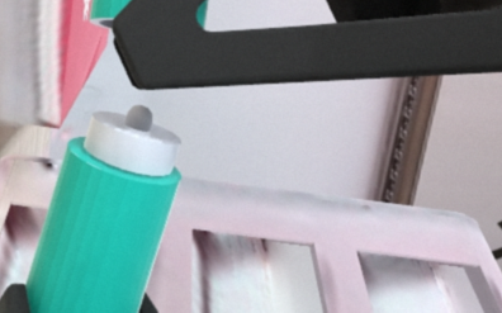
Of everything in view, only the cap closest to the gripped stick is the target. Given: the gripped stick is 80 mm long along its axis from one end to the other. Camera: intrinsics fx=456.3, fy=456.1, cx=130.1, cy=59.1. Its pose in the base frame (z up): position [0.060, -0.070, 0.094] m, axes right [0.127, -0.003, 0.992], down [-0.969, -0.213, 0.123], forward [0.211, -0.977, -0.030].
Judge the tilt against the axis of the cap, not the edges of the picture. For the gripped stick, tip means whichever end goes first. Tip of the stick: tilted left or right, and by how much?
Right by 9°
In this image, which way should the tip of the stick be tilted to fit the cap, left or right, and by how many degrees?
Left, 9 degrees
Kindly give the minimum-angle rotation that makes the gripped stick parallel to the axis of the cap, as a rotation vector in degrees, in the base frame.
[-1, 9, -7]
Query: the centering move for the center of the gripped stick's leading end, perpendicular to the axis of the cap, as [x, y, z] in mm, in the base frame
[0.4, -2.1, -1.6]
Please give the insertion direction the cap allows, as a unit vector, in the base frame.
[0.99, 0.15, 0.01]
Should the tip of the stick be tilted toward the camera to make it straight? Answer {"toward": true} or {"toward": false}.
{"toward": false}
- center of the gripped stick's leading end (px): (143, 105)
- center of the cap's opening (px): (146, 28)
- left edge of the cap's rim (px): (98, 22)
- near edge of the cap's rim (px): (146, 21)
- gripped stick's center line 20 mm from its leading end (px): (116, 193)
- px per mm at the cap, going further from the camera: 0.6
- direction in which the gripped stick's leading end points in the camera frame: [0.29, -0.95, -0.07]
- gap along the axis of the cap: 16.6 mm
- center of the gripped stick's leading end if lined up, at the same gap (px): (135, 104)
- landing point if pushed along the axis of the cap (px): (153, 28)
